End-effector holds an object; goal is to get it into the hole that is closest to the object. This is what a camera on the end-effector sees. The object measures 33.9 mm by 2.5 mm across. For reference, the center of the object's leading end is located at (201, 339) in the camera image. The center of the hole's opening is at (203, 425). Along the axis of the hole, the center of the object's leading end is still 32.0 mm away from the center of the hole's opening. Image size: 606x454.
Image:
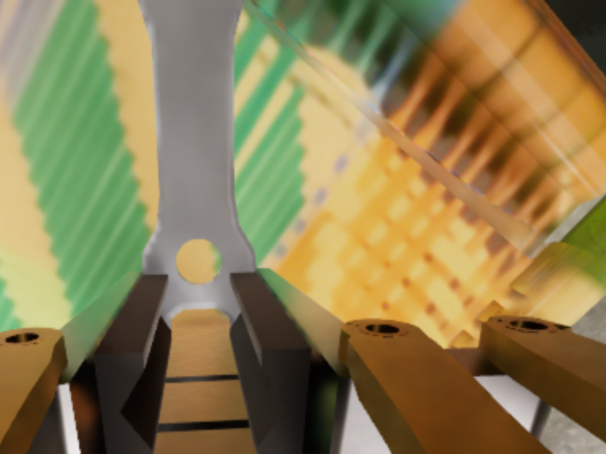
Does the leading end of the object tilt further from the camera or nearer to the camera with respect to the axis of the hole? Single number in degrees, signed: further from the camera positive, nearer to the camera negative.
+4

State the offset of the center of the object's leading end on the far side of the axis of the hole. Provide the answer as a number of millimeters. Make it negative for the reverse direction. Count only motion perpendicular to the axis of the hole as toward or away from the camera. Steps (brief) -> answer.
Leading end at (201, 339), hole at (203, 425)
Gap along the axis ≈ 32.0 mm
Pushed straight in, it lands at (204, 426)
Its miss has a component of 0.3 px nearer to the camera
Scale that way ≈ 1.47 px/mm
Offset = 0.3 / 1.47 = 0.2 mm
Answer: -0.2
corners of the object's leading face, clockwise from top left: (157, 339), (245, 336), (246, 340), (156, 342)
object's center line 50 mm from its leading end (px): (195, 162)
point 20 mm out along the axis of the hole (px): (201, 373)
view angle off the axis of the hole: 59 deg
